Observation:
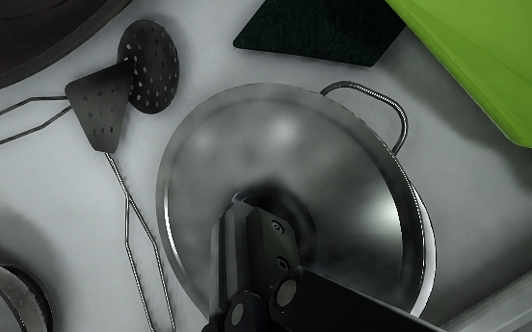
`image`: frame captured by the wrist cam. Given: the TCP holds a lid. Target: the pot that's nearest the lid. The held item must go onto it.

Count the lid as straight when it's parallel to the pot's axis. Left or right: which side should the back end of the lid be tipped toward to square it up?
Right

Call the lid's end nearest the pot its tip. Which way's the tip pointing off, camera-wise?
Toward the camera.

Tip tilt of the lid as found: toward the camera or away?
As found, the tip is tilted 7.9° toward the camera.

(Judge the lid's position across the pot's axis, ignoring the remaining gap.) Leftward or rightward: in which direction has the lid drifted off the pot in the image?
Leftward

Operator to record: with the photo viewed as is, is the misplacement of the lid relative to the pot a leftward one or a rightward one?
Leftward

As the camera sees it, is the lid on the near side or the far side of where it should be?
the near side

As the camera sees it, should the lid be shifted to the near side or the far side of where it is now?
the far side
